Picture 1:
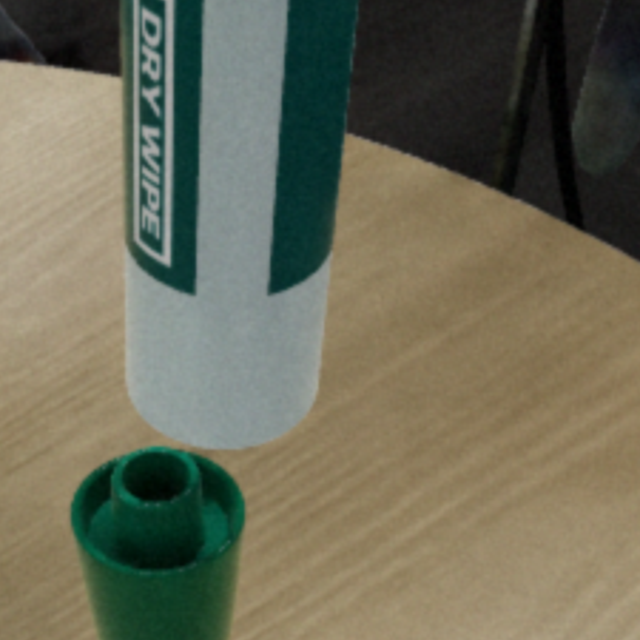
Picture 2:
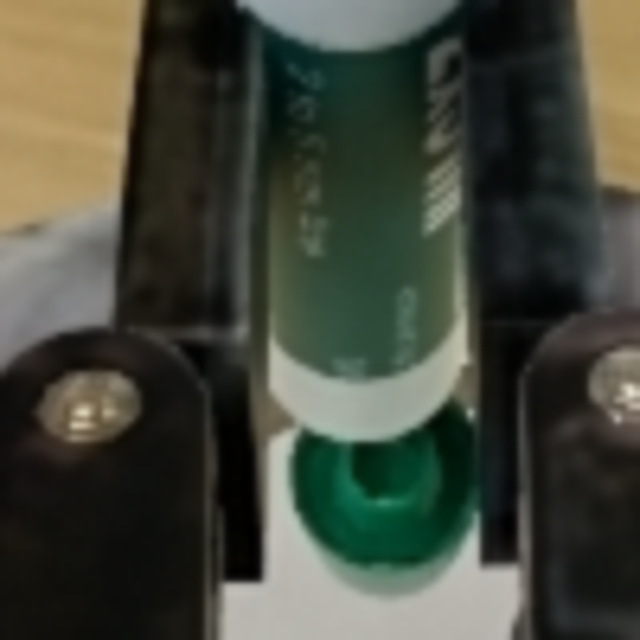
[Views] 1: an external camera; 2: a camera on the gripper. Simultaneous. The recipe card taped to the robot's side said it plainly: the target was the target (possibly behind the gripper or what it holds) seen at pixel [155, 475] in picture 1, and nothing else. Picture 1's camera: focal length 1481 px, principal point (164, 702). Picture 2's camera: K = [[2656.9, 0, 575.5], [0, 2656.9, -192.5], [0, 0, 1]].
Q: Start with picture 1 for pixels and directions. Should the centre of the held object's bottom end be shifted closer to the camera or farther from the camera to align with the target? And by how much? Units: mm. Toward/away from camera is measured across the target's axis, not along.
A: farther, 2.2 mm

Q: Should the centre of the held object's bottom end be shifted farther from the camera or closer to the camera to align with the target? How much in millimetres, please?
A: farther, 2.2 mm

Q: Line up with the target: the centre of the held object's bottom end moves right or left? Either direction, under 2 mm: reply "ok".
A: left

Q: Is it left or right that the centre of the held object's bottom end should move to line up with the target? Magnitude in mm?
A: left, 6.9 mm

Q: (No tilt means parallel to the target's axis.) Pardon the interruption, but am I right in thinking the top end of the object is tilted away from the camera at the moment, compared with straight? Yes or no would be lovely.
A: No

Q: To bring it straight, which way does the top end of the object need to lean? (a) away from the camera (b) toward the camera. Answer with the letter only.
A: a

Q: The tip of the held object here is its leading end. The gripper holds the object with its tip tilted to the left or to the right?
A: The tip is tilted to the left.

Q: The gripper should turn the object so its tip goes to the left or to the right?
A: So the tip goes to the right.
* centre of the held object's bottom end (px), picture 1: (221, 383)
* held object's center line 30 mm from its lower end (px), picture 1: (234, 101)
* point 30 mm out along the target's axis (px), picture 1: (141, 234)
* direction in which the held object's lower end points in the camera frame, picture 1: [0.00, 0.56, 0.83]
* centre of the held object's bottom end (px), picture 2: (363, 344)
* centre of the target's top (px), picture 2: (387, 457)
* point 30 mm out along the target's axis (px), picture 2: (387, 374)
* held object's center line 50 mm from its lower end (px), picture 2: (357, 129)
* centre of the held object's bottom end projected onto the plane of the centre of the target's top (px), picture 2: (364, 385)
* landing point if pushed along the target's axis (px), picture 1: (222, 488)

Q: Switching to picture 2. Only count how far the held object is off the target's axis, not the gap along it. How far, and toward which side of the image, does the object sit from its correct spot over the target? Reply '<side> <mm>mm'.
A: left 2.4mm

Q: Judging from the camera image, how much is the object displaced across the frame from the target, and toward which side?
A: 2.4 mm toward the left
